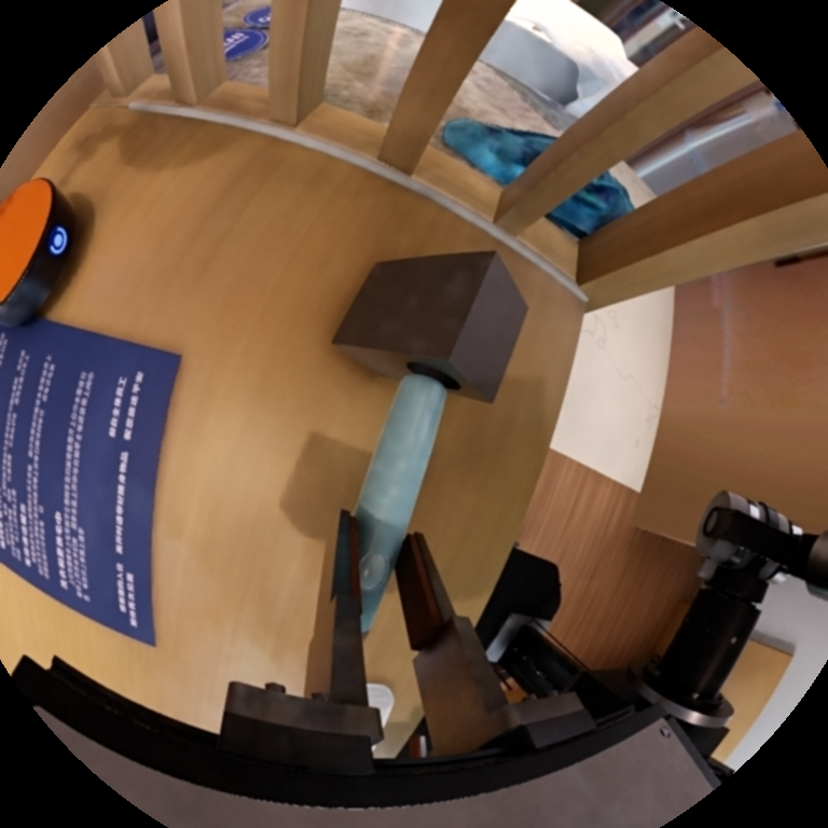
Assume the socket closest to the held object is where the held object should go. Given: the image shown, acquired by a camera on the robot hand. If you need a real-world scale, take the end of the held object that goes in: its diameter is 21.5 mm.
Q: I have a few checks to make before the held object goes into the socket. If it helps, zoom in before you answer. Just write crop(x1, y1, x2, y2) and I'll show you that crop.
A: crop(270, 300, 530, 560)
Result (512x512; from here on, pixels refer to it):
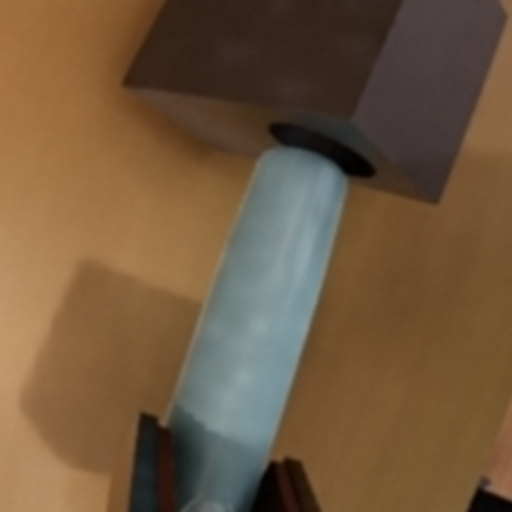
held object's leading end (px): [306, 162]
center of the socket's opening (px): [321, 151]
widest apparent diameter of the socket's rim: 117 px
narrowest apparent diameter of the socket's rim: 29 px
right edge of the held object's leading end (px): [347, 176]
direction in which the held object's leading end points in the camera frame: [0.30, -0.92, 0.24]
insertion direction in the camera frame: [0.41, -0.91, 0.12]
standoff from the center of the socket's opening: 0.50 cm
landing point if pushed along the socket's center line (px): [315, 142]
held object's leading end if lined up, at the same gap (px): [312, 170]
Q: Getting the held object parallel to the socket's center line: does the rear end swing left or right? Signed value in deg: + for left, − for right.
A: 5.8
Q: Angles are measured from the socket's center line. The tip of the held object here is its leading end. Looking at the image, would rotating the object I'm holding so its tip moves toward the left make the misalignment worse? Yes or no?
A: Yes
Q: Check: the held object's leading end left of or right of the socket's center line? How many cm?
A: 0.19 cm left
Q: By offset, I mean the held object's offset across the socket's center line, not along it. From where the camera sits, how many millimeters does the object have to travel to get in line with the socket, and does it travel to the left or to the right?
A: 1.9 mm, to the right
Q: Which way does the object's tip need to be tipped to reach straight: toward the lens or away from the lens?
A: Toward the lens, by 6.7°.
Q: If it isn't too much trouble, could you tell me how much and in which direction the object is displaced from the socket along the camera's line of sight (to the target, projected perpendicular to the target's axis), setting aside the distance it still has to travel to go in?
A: 5.1 mm toward the camera
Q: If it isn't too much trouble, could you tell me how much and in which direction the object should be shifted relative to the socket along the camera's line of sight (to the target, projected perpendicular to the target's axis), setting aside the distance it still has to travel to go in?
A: 5.1 mm away from the camera
